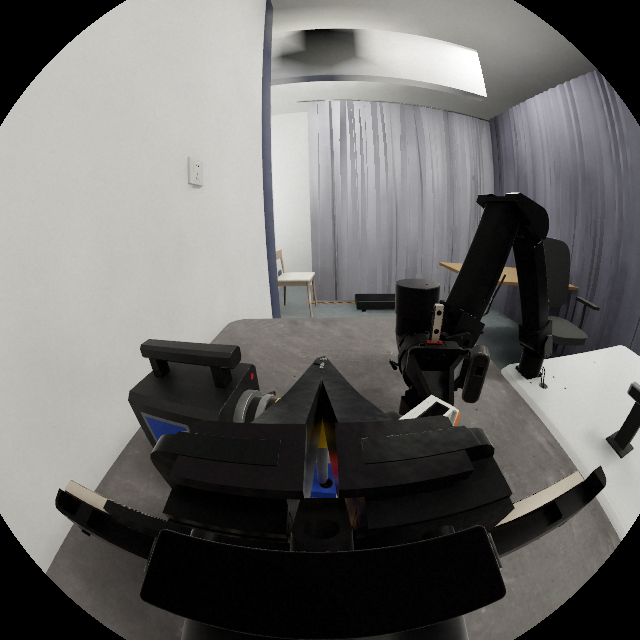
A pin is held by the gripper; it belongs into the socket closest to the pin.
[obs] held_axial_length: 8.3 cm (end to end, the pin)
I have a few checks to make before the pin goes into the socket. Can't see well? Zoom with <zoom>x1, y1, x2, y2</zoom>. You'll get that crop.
<zoom>270, 420, 370, 520</zoom>
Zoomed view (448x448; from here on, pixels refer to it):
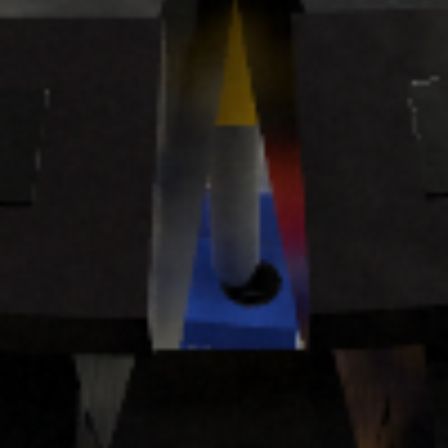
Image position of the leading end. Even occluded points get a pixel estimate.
(235, 276)
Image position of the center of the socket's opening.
(251, 282)
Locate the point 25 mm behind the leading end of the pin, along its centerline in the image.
(233, 193)
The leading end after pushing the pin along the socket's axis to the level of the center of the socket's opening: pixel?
(235, 279)
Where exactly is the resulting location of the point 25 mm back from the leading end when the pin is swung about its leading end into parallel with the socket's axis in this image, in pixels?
(230, 184)
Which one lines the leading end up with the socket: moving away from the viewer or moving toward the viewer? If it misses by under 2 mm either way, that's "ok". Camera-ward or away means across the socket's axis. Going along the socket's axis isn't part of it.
ok
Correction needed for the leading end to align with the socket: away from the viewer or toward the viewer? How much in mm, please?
toward, 0.8 mm
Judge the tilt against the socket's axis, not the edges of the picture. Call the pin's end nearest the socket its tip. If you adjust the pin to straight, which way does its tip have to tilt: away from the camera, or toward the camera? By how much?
Toward the camera, 4 degrees
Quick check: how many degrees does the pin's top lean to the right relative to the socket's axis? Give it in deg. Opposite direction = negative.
1
